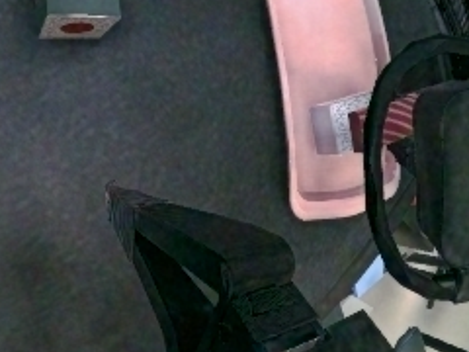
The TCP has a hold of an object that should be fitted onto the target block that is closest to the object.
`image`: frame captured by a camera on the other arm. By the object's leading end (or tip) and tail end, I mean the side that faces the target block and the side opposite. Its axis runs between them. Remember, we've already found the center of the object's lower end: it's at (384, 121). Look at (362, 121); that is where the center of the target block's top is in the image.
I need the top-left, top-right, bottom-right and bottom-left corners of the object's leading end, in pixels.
(346, 113), (410, 93), (415, 128), (352, 152)
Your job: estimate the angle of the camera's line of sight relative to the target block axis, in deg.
54 degrees
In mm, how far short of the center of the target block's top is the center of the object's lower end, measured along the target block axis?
31.7 mm
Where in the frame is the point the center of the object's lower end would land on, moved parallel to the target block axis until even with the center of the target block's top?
(351, 123)
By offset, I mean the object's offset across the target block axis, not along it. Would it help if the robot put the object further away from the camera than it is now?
Yes
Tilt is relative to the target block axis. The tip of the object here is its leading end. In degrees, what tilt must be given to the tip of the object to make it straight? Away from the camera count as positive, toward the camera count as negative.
-7°
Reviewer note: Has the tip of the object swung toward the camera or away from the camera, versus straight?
The tip has swung 7° away from the camera.
